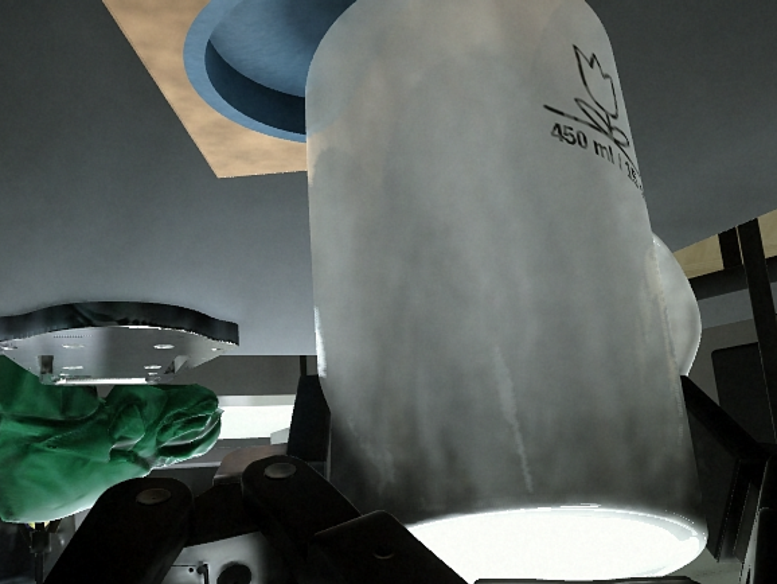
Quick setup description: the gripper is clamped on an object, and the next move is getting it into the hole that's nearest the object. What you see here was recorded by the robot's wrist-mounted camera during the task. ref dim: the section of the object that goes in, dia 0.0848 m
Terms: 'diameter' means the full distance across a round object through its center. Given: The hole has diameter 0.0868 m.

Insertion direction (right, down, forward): [-0.07, -0.97, 0.21]
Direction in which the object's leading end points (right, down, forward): [-0.03, -0.84, 0.54]
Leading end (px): [457, 100]
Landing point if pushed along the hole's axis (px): [452, 54]

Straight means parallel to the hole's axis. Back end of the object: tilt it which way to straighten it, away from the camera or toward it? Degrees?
Away from the camera, 20°

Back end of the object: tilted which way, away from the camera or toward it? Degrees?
Toward the camera, 20°
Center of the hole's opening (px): [358, 68]
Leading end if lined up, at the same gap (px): [362, 114]

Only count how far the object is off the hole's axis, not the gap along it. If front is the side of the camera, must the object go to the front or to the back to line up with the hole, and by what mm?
To the back, 2.1 mm.

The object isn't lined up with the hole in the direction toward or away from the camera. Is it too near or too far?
Too near
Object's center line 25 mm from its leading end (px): [465, 165]
